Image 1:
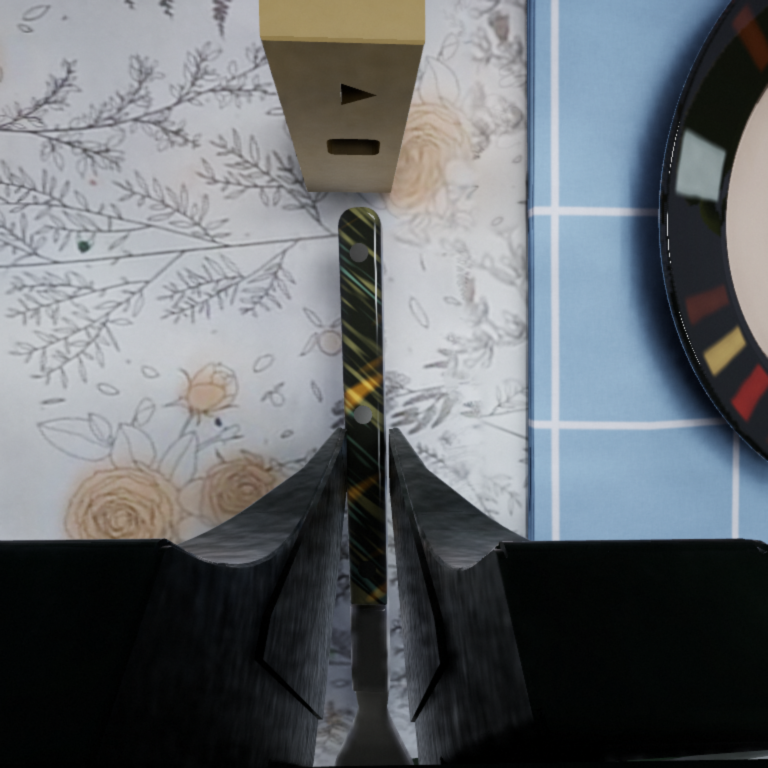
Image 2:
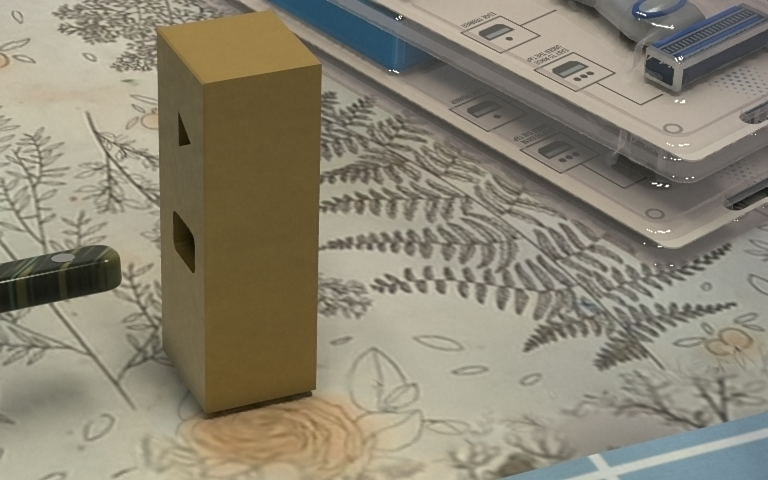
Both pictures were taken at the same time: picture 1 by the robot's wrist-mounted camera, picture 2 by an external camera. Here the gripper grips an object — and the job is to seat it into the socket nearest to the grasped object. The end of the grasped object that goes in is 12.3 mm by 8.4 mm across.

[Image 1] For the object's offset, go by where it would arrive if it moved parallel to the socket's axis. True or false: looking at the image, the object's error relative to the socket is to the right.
True
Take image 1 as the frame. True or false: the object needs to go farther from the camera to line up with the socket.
False
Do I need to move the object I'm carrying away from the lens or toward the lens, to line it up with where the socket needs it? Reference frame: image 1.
I need to move it toward the lens.
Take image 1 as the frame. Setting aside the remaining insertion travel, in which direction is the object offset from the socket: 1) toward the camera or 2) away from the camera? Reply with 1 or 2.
2
